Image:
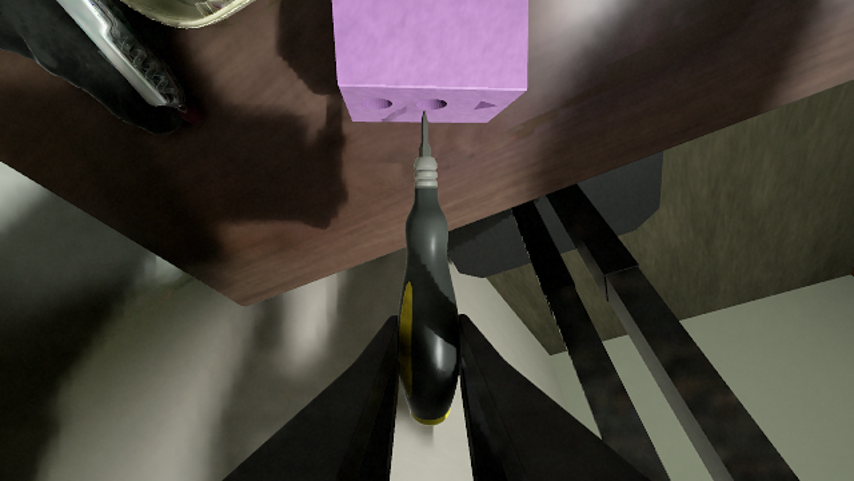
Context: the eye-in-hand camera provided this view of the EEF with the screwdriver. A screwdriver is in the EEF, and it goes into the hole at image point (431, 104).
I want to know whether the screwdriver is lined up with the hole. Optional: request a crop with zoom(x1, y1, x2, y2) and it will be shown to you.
zoom(350, 60, 510, 220)
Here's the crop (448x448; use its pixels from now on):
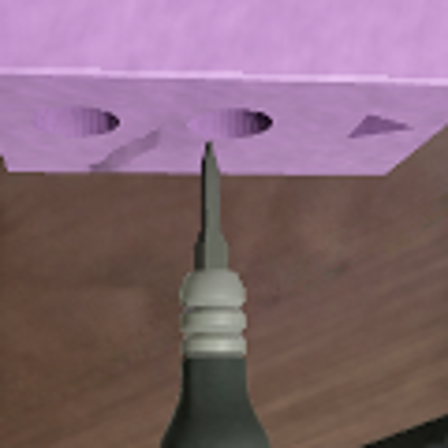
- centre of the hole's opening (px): [230, 124]
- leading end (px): [209, 141]
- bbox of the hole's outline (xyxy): [187, 109, 272, 138]
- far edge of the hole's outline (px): [230, 138]
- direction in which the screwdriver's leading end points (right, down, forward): [-0.02, -0.99, -0.13]
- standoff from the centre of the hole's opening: 4 mm
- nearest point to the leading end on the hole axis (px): [231, 159]
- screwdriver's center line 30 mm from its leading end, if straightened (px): [217, 401]
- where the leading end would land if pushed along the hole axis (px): [208, 104]
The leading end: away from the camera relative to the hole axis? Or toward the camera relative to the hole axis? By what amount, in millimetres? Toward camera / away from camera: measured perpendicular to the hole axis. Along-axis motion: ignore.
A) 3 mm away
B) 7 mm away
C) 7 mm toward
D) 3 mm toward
C
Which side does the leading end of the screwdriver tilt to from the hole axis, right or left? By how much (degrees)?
right, 1 deg
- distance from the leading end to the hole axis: 8 mm
